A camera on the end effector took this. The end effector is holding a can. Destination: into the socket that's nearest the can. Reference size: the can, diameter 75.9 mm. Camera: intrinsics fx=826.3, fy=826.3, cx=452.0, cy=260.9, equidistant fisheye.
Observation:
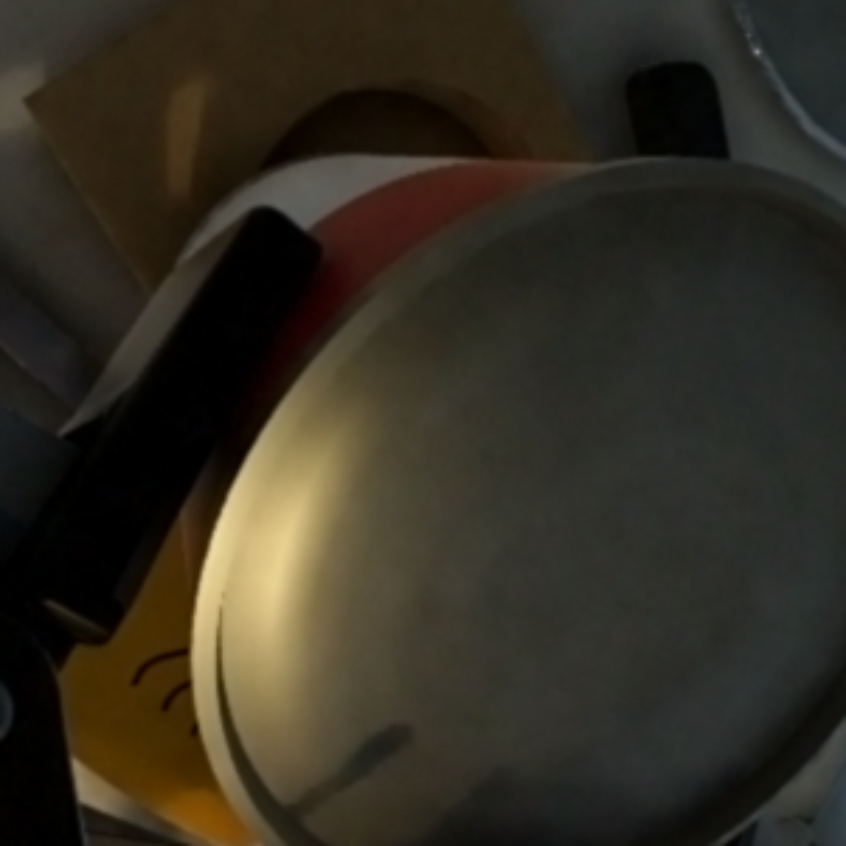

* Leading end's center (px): (348, 338)
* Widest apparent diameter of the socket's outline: 343 px
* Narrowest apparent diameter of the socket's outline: 317 px
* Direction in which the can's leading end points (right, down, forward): [-0.35, -0.13, 0.93]
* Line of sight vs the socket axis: 22°
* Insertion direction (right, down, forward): [-0.42, -0.08, 0.90]
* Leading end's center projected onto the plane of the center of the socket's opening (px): (332, 329)
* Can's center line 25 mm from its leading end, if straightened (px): (391, 362)
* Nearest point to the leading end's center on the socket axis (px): (431, 255)
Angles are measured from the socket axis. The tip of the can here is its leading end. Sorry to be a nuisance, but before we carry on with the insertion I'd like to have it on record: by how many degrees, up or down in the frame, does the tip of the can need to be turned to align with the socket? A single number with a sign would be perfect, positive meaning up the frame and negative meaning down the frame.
-4°
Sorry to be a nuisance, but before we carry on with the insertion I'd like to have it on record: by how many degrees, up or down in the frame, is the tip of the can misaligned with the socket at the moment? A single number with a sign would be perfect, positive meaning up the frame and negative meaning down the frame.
+4°
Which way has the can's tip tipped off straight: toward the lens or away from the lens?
Away from the lens, by 3°.
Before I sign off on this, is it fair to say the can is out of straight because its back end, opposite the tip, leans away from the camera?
No
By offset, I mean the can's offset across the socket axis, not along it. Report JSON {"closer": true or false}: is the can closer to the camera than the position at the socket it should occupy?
{"closer": true}
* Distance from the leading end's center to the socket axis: 24.7 mm
